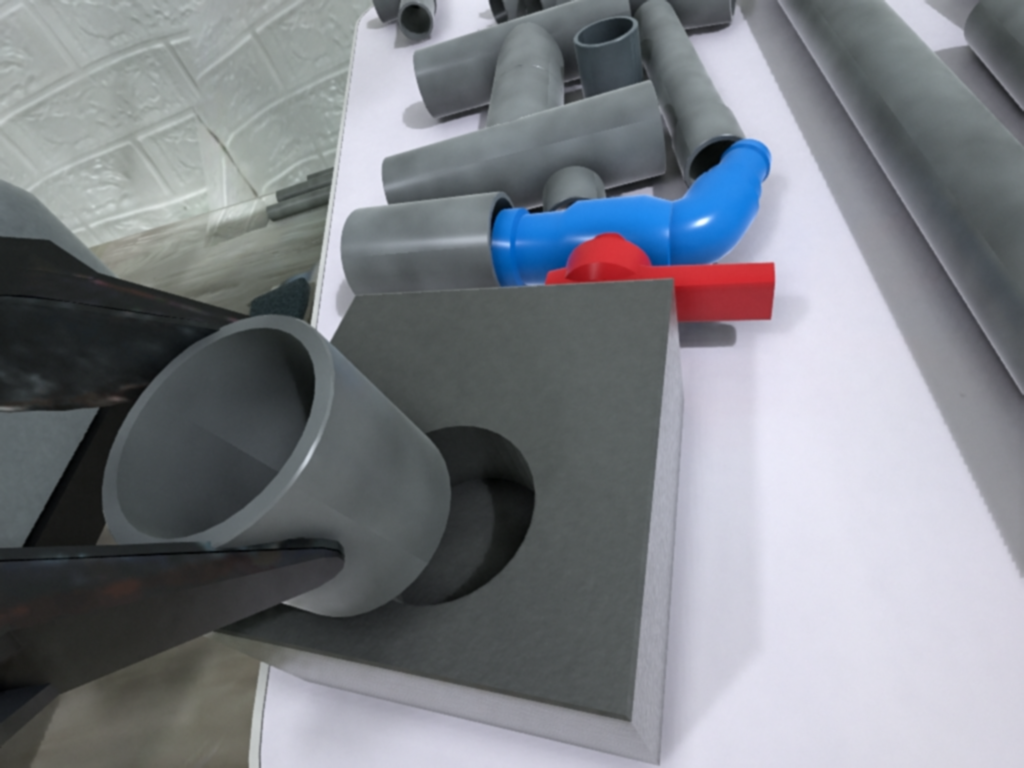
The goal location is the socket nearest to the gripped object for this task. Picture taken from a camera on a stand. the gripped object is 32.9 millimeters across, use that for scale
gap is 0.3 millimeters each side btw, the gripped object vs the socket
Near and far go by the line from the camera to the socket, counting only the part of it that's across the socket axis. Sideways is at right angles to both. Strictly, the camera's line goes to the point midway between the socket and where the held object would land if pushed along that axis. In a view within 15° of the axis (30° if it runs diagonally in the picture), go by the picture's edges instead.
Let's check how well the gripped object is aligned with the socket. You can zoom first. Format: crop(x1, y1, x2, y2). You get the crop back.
crop(90, 278, 580, 768)
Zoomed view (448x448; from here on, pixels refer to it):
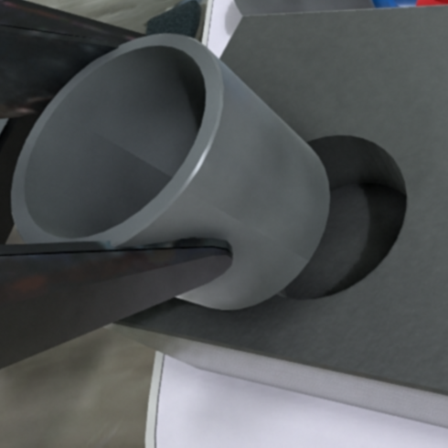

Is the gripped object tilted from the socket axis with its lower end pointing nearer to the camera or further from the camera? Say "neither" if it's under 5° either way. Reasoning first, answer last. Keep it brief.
If it were straight, the gripped object would be seen about 41° from end-on
It's seen about 39° from end-on
Its top leans 41 - 39 = 2° nearer to the camera, so its lower end points further from the camera
Answer: neither

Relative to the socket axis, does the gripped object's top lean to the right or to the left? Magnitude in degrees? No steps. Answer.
left, 7°
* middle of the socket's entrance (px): (320, 208)
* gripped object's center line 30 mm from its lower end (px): (129, 142)
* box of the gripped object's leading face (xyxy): [170, 133, 330, 309]
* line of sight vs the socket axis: 36°
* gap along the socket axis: 5.8 mm
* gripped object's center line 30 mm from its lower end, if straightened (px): (148, 117)
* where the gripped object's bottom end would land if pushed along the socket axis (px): (261, 227)
